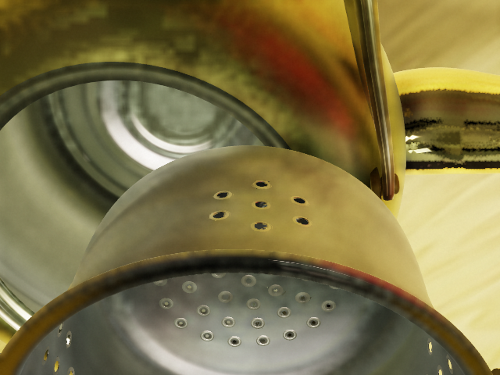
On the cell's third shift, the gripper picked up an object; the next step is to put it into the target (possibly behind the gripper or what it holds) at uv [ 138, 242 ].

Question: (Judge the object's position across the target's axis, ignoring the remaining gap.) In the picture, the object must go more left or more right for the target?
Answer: More left
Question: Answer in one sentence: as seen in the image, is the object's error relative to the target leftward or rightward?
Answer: Its error is rightward.
